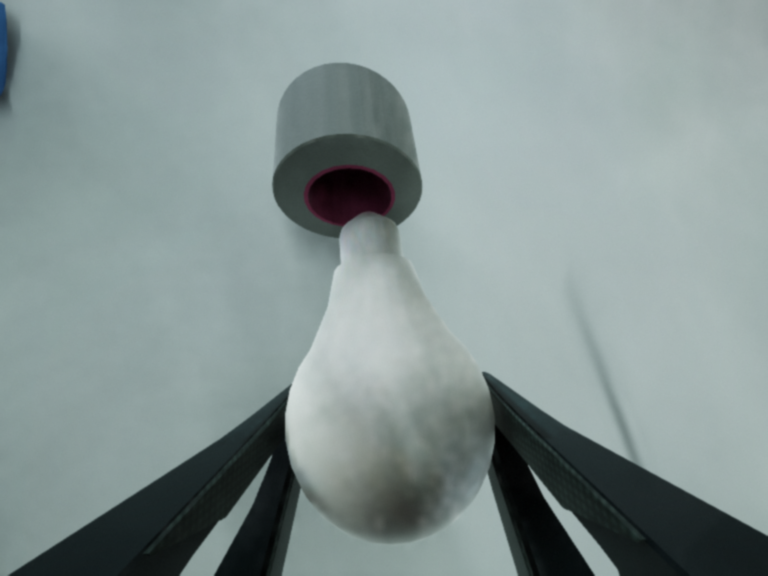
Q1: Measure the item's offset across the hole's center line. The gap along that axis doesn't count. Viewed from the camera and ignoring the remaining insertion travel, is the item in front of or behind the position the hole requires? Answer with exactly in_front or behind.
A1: behind

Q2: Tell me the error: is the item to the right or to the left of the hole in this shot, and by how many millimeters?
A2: To the right, 7 millimeters
